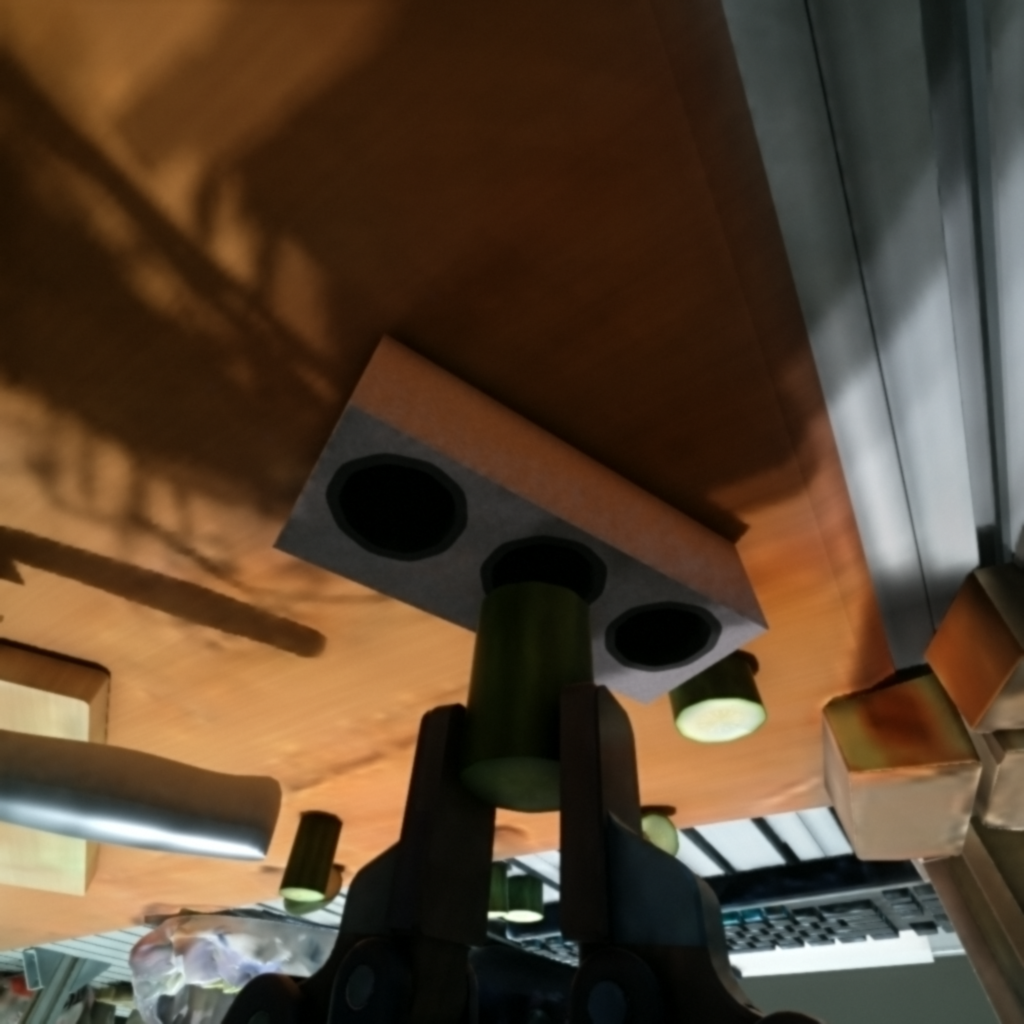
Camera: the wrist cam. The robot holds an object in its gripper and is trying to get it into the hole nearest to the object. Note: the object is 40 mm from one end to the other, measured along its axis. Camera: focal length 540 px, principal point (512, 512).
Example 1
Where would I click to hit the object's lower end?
(534, 617)

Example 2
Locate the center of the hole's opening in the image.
(543, 581)

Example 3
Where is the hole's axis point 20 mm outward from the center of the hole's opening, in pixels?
(544, 643)

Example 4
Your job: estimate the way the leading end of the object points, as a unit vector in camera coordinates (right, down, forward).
[0.06, -0.67, 0.74]

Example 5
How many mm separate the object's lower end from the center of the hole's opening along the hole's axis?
13.8 mm

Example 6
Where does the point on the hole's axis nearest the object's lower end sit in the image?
(544, 622)

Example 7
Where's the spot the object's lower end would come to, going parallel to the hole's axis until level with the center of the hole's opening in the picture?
(534, 575)

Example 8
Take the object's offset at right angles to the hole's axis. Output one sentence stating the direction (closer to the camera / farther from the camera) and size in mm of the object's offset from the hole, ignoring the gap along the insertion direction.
The object is 2.2 mm closer to the camera.

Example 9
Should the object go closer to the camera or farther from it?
Farther

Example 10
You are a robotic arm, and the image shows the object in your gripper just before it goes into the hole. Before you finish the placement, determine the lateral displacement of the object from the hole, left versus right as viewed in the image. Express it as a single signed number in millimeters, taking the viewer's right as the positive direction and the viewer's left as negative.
-2.4 mm

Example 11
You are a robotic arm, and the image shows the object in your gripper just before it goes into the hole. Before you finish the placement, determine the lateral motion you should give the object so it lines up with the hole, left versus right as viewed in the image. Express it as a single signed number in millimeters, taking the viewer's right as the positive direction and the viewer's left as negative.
+2.4 mm

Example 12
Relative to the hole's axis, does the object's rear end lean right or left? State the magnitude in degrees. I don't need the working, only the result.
left, 2.0°

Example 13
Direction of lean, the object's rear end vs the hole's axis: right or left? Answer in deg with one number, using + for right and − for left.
-2.0

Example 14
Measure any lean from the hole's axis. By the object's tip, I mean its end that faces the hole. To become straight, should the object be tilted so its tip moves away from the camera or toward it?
It should be tilted so its tip moves away from the camera.

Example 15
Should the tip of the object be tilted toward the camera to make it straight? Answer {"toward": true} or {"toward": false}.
{"toward": false}
